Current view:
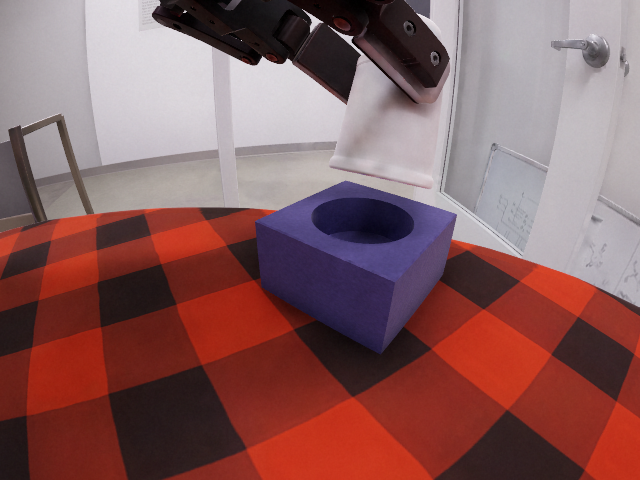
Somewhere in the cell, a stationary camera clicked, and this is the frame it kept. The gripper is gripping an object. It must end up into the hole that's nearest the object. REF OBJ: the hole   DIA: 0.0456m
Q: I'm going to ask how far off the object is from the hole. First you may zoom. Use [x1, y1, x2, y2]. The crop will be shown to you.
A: [280, 50, 520, 290]
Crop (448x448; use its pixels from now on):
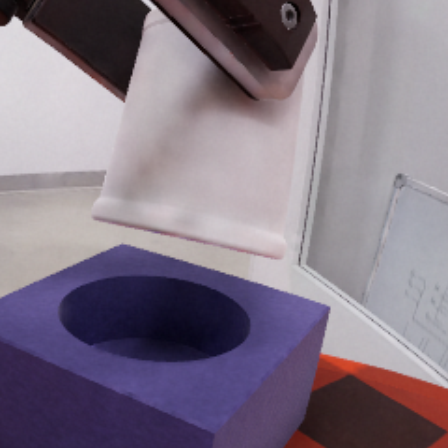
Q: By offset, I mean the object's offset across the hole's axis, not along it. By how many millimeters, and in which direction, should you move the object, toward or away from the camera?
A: 1.7 mm away from the camera
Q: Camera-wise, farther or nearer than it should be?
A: Nearer
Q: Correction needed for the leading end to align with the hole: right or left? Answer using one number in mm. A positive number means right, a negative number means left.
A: -5.8
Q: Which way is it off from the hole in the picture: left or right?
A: Right
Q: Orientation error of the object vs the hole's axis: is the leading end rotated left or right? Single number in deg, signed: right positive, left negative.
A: -7
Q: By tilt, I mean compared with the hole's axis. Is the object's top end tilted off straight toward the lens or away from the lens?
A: Away from the lens, 19 degrees.
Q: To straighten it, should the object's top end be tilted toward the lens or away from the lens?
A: Toward the lens, 19 degrees.
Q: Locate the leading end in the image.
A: [187, 239]
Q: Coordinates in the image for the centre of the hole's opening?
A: [154, 312]
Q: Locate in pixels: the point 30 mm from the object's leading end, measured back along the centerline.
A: [212, 108]
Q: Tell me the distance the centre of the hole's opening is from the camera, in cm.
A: 14.4 cm
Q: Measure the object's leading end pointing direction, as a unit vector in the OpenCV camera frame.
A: [-0.19, 0.96, 0.21]
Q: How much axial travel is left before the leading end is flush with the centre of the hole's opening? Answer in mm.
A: 19.4 mm
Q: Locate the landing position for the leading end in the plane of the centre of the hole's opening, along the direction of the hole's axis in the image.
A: [179, 318]
